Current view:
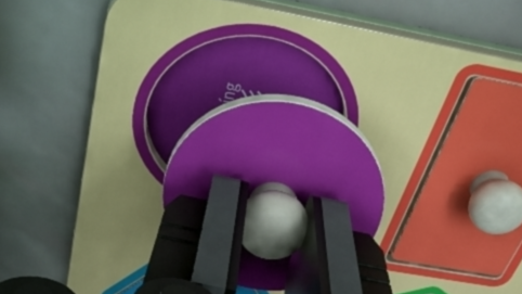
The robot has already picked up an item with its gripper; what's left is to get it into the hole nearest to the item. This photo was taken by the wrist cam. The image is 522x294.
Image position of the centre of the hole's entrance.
(245, 126)
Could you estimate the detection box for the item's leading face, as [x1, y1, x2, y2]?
[164, 94, 382, 281]
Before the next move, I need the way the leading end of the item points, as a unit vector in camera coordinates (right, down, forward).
[0.04, -0.51, 0.86]
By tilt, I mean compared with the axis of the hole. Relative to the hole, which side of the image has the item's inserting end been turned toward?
Right
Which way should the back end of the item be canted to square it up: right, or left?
It should be canted right.
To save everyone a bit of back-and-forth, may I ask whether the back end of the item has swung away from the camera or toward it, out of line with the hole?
Toward
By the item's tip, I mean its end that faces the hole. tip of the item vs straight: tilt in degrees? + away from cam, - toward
+7.4°
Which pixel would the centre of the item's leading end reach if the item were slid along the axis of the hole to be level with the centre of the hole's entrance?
(266, 125)
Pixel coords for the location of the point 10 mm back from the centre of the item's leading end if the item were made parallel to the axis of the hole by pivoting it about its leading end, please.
(276, 227)
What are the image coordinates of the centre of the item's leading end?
(273, 193)
